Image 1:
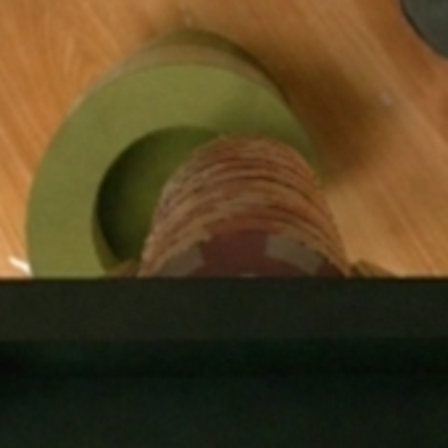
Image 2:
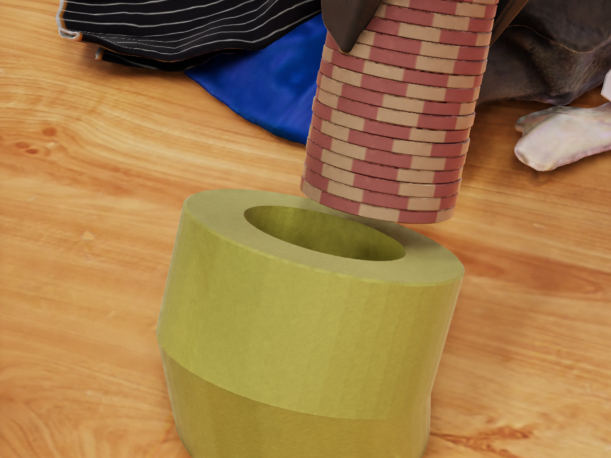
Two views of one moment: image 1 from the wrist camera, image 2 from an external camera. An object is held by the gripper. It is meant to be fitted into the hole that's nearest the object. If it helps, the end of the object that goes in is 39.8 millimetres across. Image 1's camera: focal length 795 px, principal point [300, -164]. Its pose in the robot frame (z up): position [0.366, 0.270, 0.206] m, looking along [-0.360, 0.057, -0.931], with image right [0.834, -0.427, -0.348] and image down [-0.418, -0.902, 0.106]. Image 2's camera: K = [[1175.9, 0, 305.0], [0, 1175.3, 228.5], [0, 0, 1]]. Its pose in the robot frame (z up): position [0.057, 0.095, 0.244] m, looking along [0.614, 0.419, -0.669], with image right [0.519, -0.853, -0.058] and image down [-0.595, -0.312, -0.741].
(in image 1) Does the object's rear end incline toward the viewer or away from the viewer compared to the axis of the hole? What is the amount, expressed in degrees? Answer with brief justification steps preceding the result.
Leading end at [242, 223]
30 mm back along its center line: [243, 275]
If it were straight, that would be at [255, 276]
The difference has a component of 3.7 px toward the viewer
At about 5.48 px/mm, that's 3.7 / 5.48 = 0.7 mm
Its rear end leans asin(0.7 / 30) = 1° that way, so its leading end points away from the viewer
Final answer: 1 deg toward
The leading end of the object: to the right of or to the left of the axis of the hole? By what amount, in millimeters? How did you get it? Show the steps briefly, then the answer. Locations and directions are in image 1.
Leading end at [242, 223], hole at [179, 215]
Gap along the axis ≈ 9.0 mm
Pushed straight in, it lands at [239, 210]
Its miss has a component of 60.0 px to the right
Scale that way ≈ 4.26 px/mm
Offset = 60.0 / 4.26 = 14.1 mm
Final answer: 14.1 mm right
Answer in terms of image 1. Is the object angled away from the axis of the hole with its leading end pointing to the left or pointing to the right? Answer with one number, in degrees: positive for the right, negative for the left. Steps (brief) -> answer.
Leading end at [242, 223]
30 mm back along its center line: [243, 275]
If it were straight, that would be at [255, 276]
The difference has a component of 11.8 px to the left
At about 5.27 px/mm, that's 11.8 / 5.27 = 2.2 mm
Its rear end leans asin(2.2 / 30) = 4° that way, so its leading end points to the right
Final answer: 4
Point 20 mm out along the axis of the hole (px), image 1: [180, 246]
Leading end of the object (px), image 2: [376, 199]
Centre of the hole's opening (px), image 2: [325, 232]
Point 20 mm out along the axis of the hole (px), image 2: [344, 154]
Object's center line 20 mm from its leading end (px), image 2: [391, 122]
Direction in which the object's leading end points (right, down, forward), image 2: [-0.16, 0.95, 0.27]
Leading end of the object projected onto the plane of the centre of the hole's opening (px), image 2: [367, 233]
